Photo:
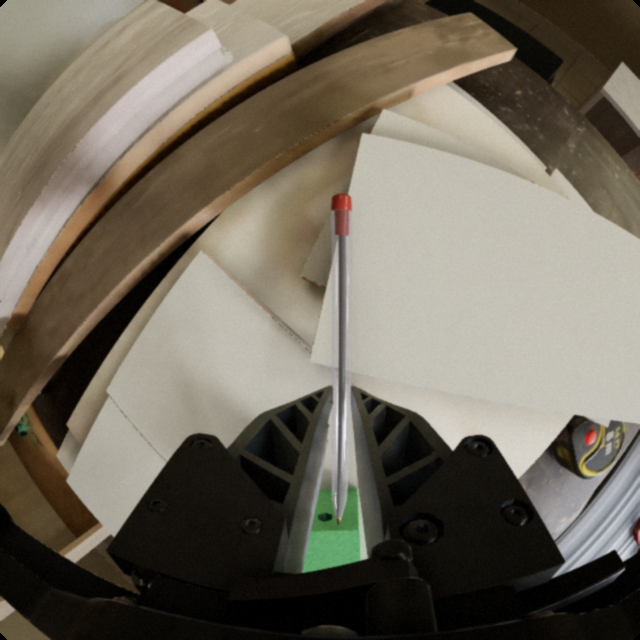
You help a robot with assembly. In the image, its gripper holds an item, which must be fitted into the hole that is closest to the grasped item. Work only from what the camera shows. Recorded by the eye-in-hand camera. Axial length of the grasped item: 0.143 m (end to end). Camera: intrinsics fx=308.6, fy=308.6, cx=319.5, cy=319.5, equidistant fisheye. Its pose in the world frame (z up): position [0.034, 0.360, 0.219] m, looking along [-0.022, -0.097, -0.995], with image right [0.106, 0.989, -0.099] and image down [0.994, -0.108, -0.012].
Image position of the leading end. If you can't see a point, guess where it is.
(338, 524)

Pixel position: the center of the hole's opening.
(324, 517)

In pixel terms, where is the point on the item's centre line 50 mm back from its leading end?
(340, 443)

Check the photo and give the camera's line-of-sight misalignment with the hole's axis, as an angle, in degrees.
54.6°

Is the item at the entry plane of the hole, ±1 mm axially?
Yes

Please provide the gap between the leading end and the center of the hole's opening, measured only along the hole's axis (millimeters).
0.6 mm

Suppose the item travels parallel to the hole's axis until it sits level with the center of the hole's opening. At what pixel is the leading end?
(338, 525)

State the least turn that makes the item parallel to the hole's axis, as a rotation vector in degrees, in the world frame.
[0, -12, 5]

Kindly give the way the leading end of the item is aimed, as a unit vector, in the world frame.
[0.97, -0.11, -0.20]

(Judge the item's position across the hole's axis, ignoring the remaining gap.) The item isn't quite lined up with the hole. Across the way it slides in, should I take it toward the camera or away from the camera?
away

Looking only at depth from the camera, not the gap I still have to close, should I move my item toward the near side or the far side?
Toward the far side.

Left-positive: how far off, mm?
-6.3 mm

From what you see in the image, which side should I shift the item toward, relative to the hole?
The left

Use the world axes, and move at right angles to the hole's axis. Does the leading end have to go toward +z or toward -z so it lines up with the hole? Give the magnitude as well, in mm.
-z, 8.0 mm

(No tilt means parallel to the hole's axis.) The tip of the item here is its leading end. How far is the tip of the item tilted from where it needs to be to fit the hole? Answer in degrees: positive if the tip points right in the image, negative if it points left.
-3.7°

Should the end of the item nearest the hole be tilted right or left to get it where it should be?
right

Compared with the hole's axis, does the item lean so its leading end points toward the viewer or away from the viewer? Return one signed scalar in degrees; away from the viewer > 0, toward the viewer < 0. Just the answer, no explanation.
12.3
